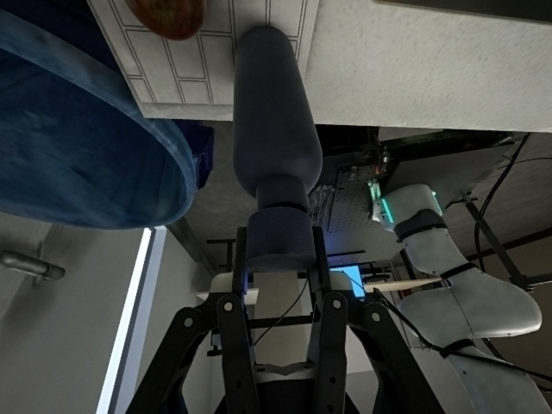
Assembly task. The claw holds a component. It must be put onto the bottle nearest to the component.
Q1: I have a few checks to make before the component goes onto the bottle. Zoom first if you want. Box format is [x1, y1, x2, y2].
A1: [210, 180, 350, 320]
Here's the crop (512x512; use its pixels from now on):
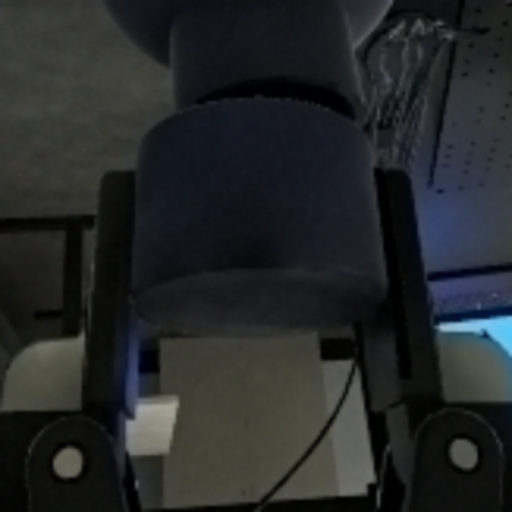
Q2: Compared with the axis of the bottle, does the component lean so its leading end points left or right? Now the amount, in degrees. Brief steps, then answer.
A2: Leading end at (253, 155)
20 mm back along its center line: (256, 263)
If it were straight, that would be at (264, 263)
The difference has a component of 8.1 px left
At about 5.99 px/mm, that's 8.1 / 5.99 = 1.4 mm
Its tail end leans asin(1.4 / 20) = 4° that way, so its leading end points right
=> Right, 4°
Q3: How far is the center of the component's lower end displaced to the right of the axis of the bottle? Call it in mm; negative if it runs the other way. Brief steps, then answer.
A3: Leading end at (253, 155), bottle at (270, 128)
Gap along the axis ≈ 7.1 mm
Pushed straight on, it lands at (249, 121)
Its miss has a component of 20.3 px left
Scale that way ≈ 5.33 px/mm
Offset = 20.3 / 5.33 = 3.8 mm
=> -3.8
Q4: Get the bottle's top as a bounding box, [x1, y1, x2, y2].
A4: [174, 76, 366, 169]
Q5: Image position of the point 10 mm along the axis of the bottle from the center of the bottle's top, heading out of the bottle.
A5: (276, 176)
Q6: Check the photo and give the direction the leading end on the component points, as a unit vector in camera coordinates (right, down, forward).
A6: [-0.02, -0.86, 0.52]
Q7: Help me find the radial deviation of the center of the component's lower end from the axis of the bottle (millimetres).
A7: 5.3 mm
